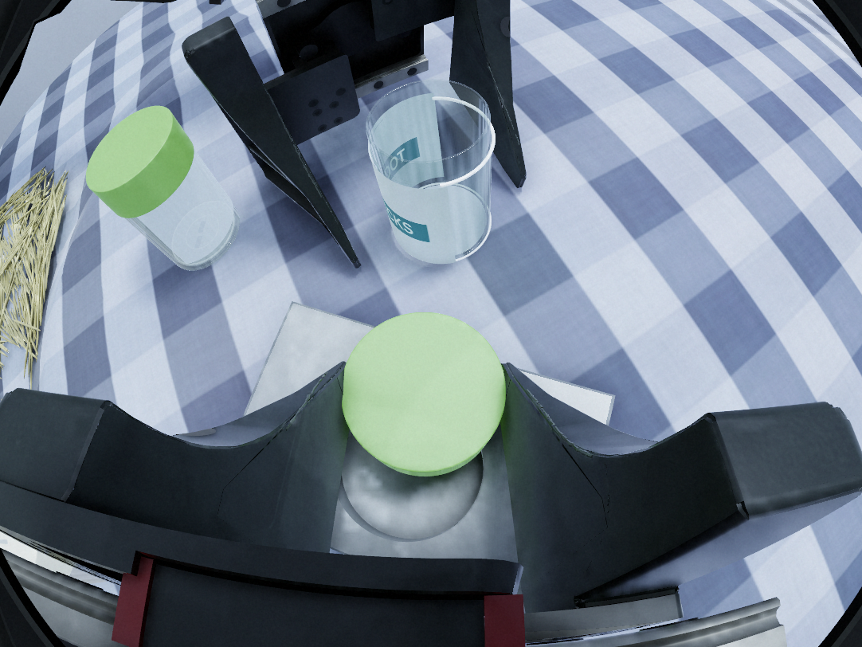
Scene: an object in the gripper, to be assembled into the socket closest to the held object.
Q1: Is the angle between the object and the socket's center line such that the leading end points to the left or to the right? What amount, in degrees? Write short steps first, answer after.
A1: Leading end at (424, 403)
20 mm back along its center line: (422, 389)
If it were straight, that would be at (417, 390)
The difference has a component of 5.7 px to the right
At about 3.32 px/mm, that's 5.7 / 3.32 = 1.7 mm
Its back end leans asin(1.7 / 20) = 5° that way, so its leading end points to the left
So: left, 5°
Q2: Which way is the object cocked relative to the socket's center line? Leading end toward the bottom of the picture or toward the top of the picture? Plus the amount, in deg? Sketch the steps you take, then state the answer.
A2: Leading end at (424, 403)
20 mm back along its center line: (422, 389)
If it were straight, that would be at (417, 390)
The difference has a component of 1.0 px toward the top of the picture
At about 3.24 px/mm, that's 1.0 / 3.24 = 0.3 mm
Its back end leans asin(0.3 / 20) = 1° that way, so its leading end points toward the bottom of the picture
So: down, 1°
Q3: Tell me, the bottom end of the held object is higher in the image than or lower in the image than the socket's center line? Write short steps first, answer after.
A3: Leading end at (424, 403), socket at (405, 465)
Gap along the axis ≈ 5.6 mm
Pushed straight in, it lands at (426, 406)
Its miss has a component of 58.5 px toward the top of the picture
Scale that way ≈ 2.82 px/mm
Offset = 58.5 / 2.82 = 20.7 mm
So: higher
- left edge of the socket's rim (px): (331, 463)
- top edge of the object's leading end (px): (426, 335)
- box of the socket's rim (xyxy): [331, 390, 483, 541]
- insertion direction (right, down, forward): [0.07, 0.37, 0.93]
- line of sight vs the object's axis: 12°
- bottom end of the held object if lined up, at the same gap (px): (402, 464)
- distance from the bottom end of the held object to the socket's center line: 21.9 mm
